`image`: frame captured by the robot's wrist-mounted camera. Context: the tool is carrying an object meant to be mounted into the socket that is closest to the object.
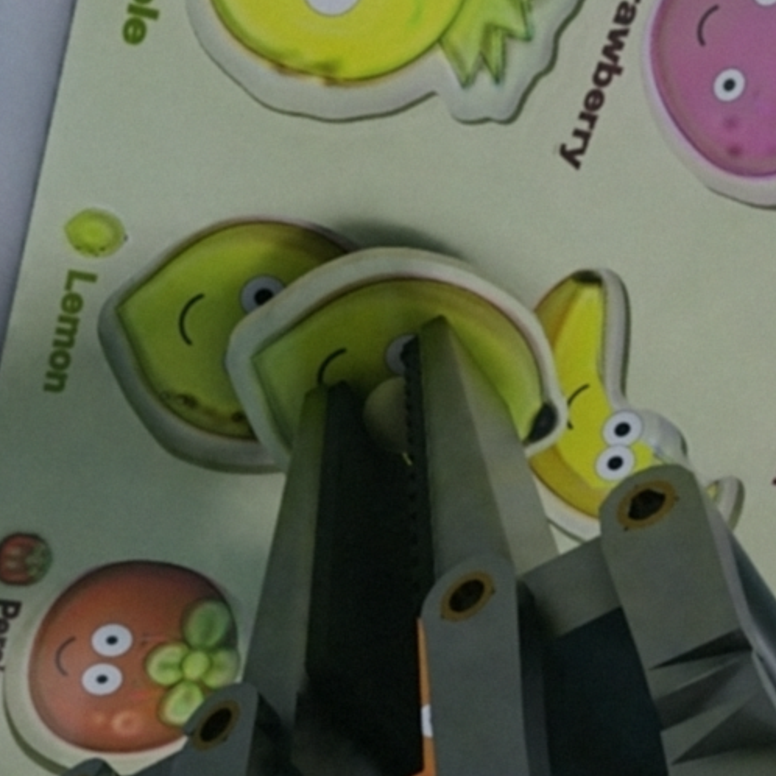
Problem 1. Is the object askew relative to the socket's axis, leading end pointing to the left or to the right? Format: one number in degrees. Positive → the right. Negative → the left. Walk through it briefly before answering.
Leading end at [399, 381]
10 mm back along its center line: [404, 417]
If it were straight, that would be at [412, 411]
The difference has a component of 8.7 px to the left
At about 6.39 px/mm, that's 8.7 / 6.39 = 1.4 mm
Its tail end leans asin(1.4 / 10) = 8° that way, so its leading end points to the right
Final answer: 8
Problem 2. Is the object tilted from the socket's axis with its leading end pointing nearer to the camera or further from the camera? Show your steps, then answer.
If it were straight, the object would be seen about 31° from end-on
It's seen about 35° from end-on
Its tail end leans 35 - 31 = 4° further from the camera, so its leading end points nearer to the camera
Final answer: nearer
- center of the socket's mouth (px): [268, 352]
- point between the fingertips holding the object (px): [407, 413]
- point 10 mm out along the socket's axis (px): [273, 380]
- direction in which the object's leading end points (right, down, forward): [-0.04, -0.47, 0.88]
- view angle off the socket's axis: 28°
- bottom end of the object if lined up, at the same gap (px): [277, 397]
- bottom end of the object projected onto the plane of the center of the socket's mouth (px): [382, 337]
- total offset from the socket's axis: 20.3 mm
